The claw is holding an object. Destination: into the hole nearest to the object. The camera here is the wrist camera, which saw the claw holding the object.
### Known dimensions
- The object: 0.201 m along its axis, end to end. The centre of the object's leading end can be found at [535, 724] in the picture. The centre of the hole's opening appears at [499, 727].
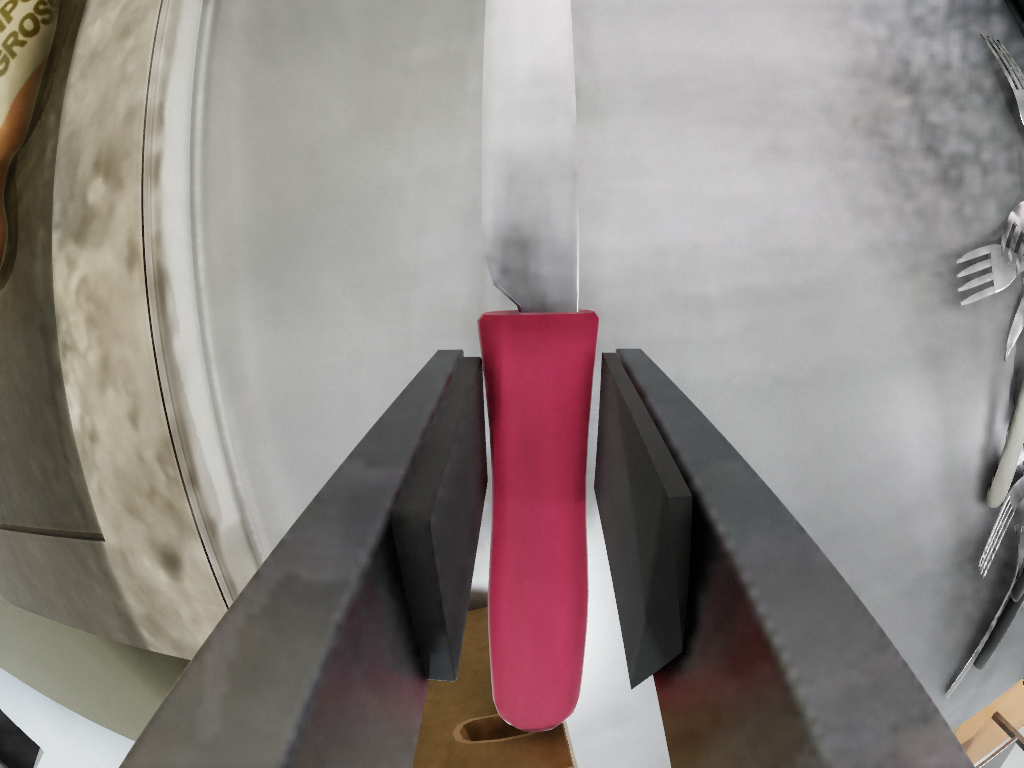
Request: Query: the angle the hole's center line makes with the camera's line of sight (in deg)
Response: 44
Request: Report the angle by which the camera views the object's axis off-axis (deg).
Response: 32
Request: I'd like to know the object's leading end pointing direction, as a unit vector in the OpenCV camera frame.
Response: [0.02, 0.96, 0.28]
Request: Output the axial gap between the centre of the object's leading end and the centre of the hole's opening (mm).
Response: 3.5
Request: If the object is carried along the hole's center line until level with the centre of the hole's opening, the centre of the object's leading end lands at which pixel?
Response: [539, 732]
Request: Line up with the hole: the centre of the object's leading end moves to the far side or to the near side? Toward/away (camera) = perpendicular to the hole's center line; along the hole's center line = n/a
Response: Far side
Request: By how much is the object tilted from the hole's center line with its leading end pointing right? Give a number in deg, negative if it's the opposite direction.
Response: -10
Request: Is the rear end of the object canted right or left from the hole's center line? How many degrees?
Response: 10 deg right
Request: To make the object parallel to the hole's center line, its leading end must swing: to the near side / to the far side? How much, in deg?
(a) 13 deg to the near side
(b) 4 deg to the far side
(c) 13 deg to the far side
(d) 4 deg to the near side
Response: a
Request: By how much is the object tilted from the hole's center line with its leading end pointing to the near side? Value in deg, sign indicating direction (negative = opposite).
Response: -13
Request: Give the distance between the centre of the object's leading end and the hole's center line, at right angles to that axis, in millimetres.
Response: 11.5
